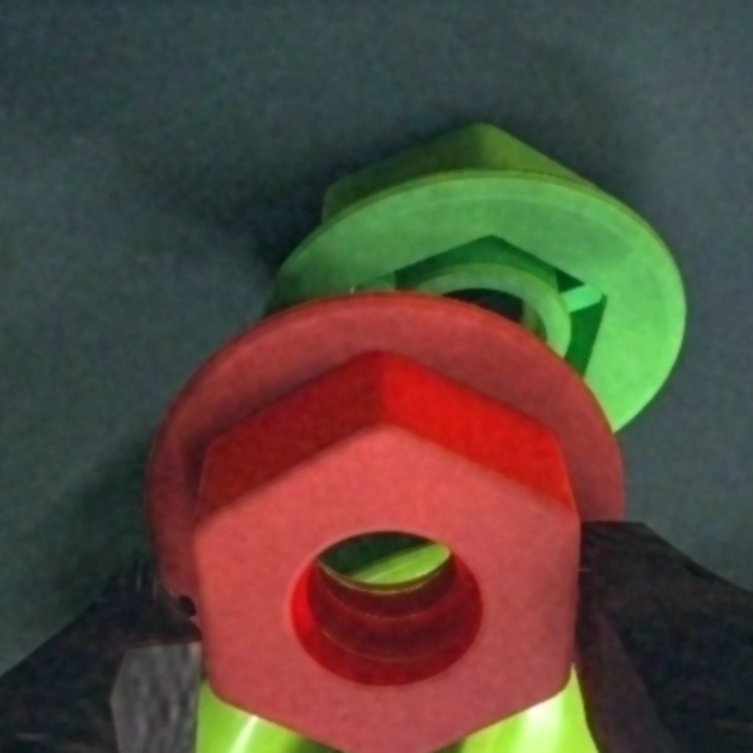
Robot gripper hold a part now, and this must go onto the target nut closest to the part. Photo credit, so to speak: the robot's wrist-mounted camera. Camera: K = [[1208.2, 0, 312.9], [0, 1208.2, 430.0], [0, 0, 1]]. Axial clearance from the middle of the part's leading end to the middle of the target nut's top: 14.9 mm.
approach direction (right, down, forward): [0.00, -0.75, 0.66]

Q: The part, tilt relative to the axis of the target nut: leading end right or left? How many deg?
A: left, 1°
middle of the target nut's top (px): (470, 355)

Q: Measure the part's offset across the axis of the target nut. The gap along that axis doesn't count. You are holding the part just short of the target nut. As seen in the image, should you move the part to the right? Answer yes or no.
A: Yes
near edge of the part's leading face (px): (356, 285)
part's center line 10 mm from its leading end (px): (385, 584)
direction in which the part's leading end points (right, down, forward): [0.03, -0.48, 0.88]

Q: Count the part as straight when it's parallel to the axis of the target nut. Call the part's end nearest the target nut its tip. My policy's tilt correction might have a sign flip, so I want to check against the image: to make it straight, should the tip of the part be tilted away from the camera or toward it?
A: The tip should be tilted toward the camera.

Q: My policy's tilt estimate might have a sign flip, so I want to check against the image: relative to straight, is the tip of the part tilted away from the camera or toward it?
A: The tip is tilted away from the camera.
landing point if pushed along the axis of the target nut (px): (374, 361)
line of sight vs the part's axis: 32°
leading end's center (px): (382, 504)
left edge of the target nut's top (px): (259, 375)
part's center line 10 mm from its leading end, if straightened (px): (388, 620)
